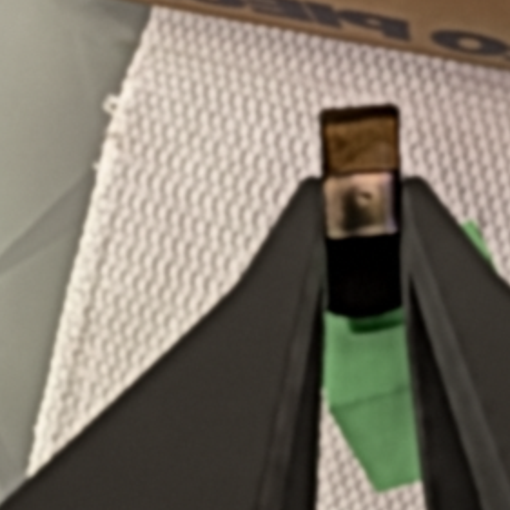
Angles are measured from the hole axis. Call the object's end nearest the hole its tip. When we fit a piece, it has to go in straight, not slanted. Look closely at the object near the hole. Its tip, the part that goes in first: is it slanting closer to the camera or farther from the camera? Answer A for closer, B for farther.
B

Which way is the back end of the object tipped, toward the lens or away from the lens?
Toward the lens

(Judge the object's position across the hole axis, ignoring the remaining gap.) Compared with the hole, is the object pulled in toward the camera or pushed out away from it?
Pulled in

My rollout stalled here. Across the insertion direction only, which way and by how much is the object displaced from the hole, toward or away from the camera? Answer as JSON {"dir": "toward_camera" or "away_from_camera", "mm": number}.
{"dir": "toward_camera", "mm": 3.7}

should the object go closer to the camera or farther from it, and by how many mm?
farther from the camera, 3.7 mm

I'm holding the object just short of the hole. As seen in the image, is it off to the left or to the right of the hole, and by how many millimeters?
To the left, 6.7 mm

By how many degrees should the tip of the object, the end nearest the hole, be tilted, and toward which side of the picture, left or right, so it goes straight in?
14.2° to the right

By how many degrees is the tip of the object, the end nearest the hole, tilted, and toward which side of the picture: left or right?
14.2° to the left
